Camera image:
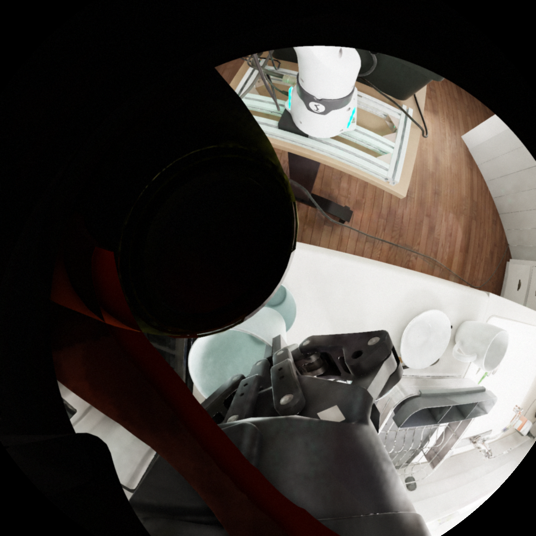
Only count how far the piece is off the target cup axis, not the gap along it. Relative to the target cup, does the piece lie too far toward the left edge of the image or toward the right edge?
It lies too far toward the right edge.

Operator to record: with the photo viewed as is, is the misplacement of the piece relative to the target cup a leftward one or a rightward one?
Rightward

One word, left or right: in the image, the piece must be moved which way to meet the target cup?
left

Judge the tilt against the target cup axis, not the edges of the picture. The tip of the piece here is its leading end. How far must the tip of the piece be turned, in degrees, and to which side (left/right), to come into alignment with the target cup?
5 degrees, left

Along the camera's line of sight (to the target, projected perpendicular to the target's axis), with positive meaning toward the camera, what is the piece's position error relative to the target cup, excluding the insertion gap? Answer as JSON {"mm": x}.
{"mm": -18.4}

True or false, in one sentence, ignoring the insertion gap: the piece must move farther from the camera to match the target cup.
False, it must not move farther from the camera.
